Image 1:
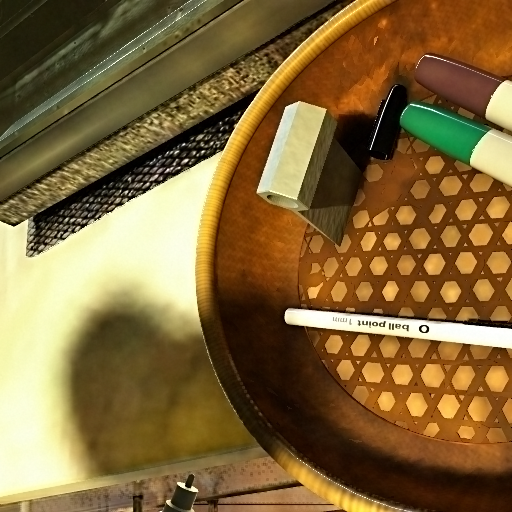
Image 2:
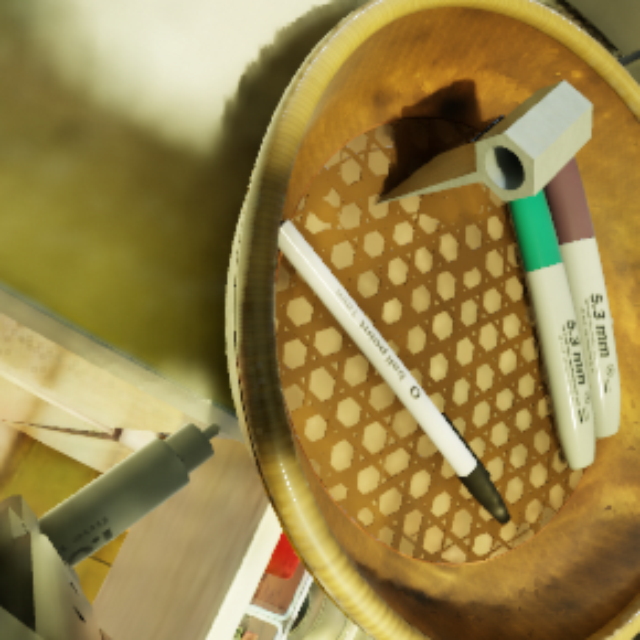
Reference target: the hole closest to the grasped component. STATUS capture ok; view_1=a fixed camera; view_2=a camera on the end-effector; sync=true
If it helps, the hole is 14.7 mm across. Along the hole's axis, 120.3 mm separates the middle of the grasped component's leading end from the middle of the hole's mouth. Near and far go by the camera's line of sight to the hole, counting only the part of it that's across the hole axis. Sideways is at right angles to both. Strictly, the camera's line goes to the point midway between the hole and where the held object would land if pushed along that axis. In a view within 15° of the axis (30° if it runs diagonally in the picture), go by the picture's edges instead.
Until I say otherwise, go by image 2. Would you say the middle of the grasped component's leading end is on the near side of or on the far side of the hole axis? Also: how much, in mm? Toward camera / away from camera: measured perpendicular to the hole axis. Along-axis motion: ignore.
2 mm to the near side
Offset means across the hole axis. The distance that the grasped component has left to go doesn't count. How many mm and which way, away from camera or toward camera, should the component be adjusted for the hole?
2 mm away from the camera.
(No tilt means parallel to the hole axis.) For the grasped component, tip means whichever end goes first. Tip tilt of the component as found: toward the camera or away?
As found, the tip is tilted 2° away from the camera.
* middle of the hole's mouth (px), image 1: (282, 201)
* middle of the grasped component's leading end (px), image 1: (192, 474)
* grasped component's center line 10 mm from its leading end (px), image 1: (183, 498)
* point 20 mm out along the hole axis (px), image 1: (268, 244)
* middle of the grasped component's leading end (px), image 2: (218, 425)
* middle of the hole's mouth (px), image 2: (504, 168)
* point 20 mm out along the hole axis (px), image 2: (469, 199)
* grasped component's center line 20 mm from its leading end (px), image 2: (145, 478)
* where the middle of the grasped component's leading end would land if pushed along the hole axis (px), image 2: (515, 174)
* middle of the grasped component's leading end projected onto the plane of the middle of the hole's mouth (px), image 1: (284, 199)
